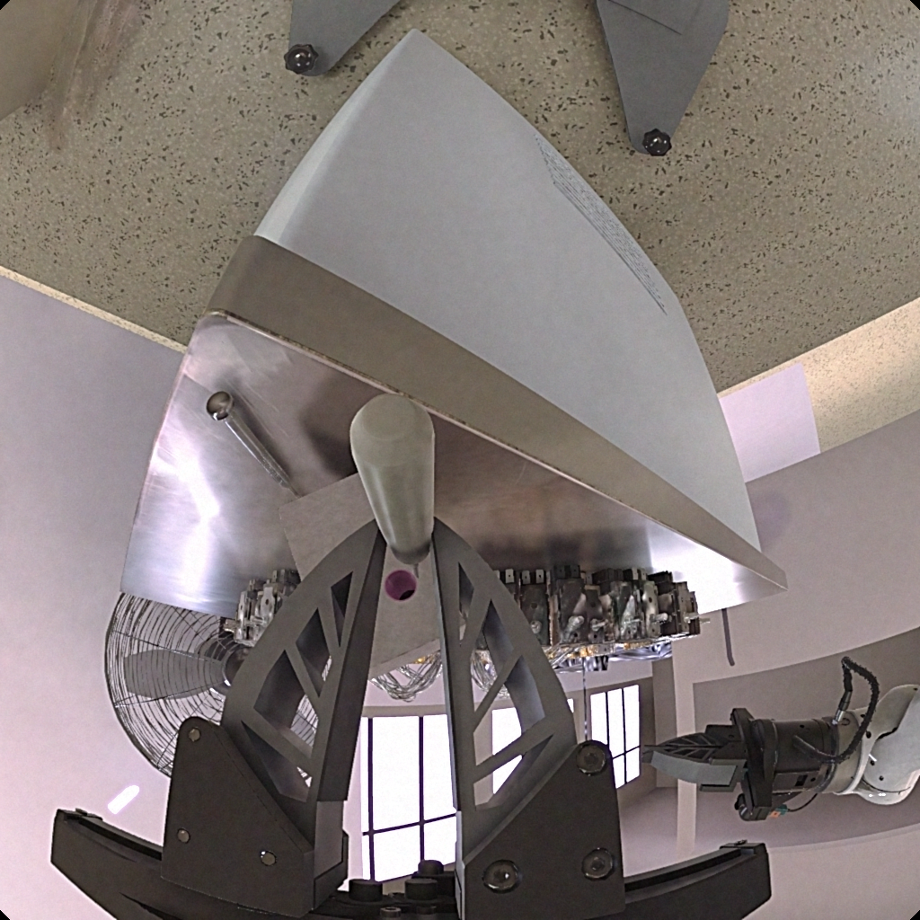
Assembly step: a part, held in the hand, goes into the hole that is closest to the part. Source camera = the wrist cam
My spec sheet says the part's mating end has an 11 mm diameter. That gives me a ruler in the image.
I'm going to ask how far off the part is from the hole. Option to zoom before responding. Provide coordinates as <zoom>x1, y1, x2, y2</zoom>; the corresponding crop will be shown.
<zoom>340, 510, 480, 650</zoom>
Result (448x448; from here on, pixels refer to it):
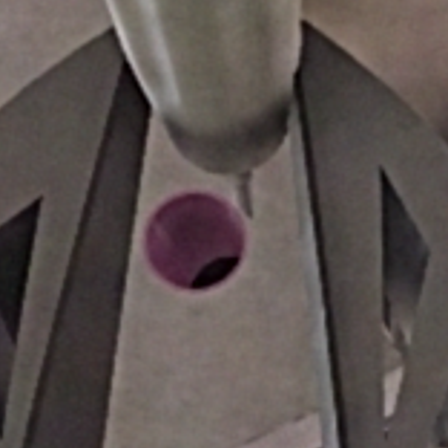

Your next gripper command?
Tilt the part's back end 3° left, pivoting on its leading end. Move the part 8 mm left. Then push it straight in.
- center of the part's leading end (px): [246, 214]
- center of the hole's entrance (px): [194, 241]
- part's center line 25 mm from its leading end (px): [234, 151]
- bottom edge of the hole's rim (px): [192, 289]
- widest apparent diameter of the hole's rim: 97 px
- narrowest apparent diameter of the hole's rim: 95 px
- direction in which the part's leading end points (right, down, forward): [-0.05, 0.48, 0.88]
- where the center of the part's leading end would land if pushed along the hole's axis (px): [258, 241]
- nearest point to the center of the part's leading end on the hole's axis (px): [176, 212]
